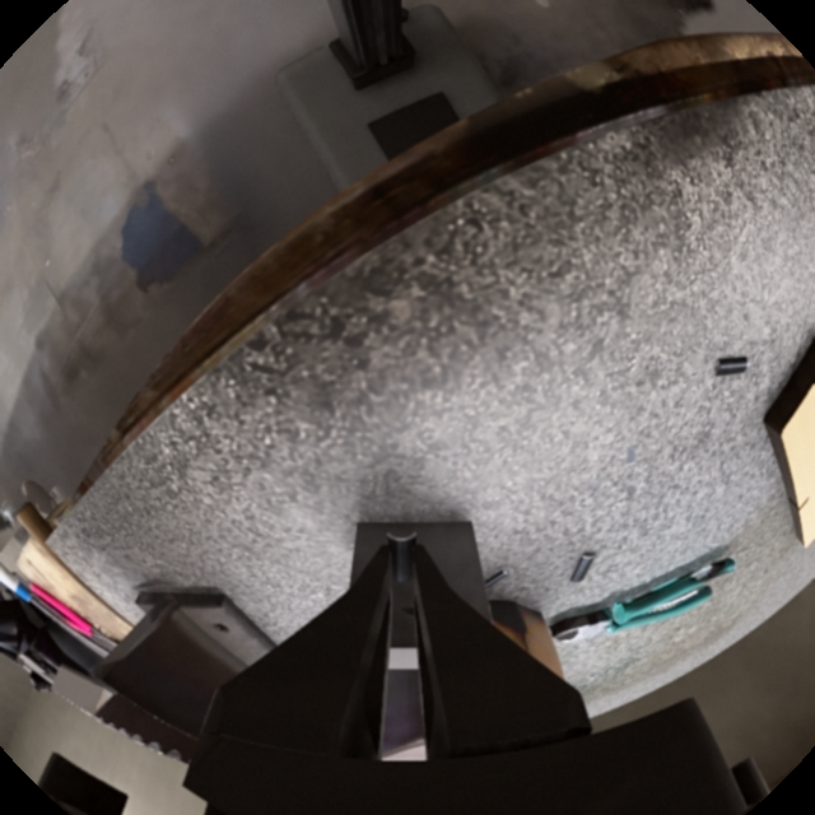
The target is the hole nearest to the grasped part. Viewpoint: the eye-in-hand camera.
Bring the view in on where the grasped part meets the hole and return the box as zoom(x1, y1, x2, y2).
zoom(310, 490, 460, 640)
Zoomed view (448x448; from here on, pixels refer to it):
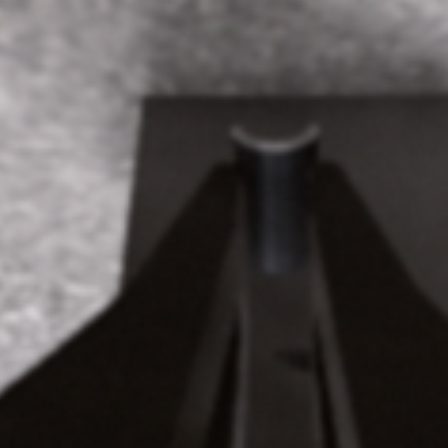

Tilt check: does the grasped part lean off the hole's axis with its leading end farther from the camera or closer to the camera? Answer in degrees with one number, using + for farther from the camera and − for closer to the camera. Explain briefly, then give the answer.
If it were straight, the grasped part would be seen about 36° from end-on
It's seen about 32° from end-on
Its tail end leans 36 - 32 = 4° closer to the camera, so its leading end points farther from the camera
So: 4

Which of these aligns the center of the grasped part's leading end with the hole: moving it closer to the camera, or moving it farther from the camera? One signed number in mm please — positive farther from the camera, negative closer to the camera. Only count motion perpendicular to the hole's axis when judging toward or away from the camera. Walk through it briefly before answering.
Leading end at [279, 264], hole at [312, 361]
Gap along the axis ≈ 18.2 mm
Pushed straight in, it lands at [279, 347]
Its miss has a component of 13.3 px farther from the camera
Scale that way ≈ 6.52 px/mm
Offset = 13.3 / 6.52 = 2.0 mm
So: -2.0
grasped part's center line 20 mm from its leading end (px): [276, 160]
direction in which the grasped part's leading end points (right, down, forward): [0.01, 0.86, 0.51]
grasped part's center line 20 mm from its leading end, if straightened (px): [280, 149]
